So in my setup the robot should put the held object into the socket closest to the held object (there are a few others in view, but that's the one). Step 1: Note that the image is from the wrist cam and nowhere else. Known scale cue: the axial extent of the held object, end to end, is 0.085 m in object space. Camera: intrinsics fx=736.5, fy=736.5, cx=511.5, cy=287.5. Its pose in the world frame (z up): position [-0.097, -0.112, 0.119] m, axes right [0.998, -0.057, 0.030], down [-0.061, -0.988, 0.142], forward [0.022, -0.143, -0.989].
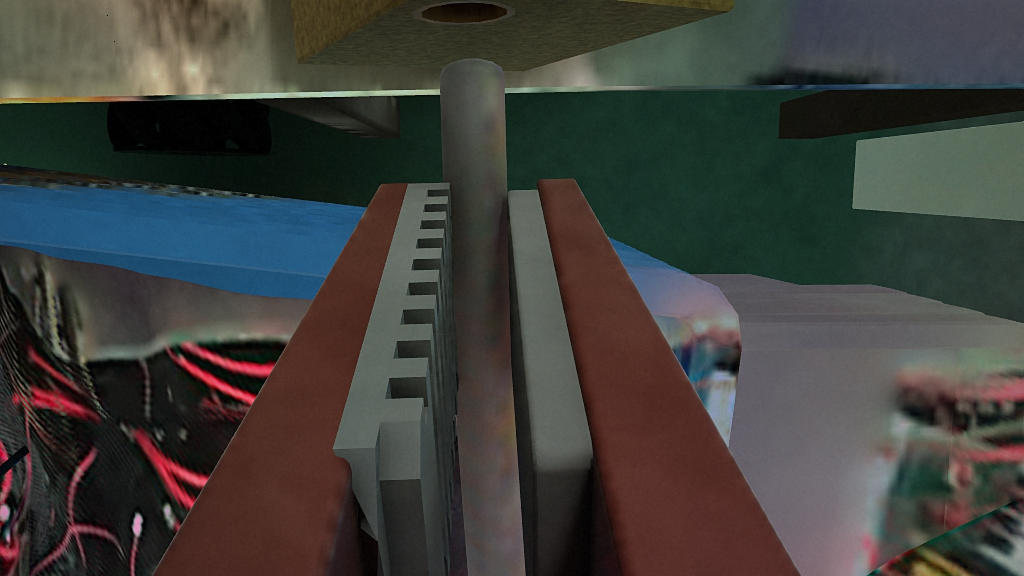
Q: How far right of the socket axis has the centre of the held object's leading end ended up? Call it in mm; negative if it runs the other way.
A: 0
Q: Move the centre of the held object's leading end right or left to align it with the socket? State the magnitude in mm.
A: 0 mm
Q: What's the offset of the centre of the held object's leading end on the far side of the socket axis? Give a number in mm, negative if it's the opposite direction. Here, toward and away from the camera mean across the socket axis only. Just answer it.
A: -4
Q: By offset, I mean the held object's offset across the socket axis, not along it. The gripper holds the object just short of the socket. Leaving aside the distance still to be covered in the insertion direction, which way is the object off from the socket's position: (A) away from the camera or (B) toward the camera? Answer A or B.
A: B
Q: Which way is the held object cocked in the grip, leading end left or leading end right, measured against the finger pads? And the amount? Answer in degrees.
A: left, 1 degree
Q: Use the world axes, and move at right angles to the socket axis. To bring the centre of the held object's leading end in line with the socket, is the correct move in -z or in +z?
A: -z
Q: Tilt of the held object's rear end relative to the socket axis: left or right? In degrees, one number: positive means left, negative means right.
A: 0
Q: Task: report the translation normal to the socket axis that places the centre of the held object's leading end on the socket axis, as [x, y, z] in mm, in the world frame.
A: [-0.4, 0.0, -3.6]
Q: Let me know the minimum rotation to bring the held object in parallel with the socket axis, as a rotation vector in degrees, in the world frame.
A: [-5, 0, 1]
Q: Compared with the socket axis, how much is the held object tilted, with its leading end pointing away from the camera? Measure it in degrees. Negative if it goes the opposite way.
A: -5
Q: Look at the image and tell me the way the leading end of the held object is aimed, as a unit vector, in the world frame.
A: [0.01, 1.00, 0.09]
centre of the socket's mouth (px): [464, 13]
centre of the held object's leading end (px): [470, 59]
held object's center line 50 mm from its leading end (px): [496, 525]
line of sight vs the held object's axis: 86 degrees
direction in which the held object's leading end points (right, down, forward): [-0.05, -0.97, -0.23]
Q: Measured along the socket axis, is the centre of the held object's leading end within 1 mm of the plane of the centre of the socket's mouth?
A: no
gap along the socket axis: 5 mm
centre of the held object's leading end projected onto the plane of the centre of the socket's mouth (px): [467, 4]
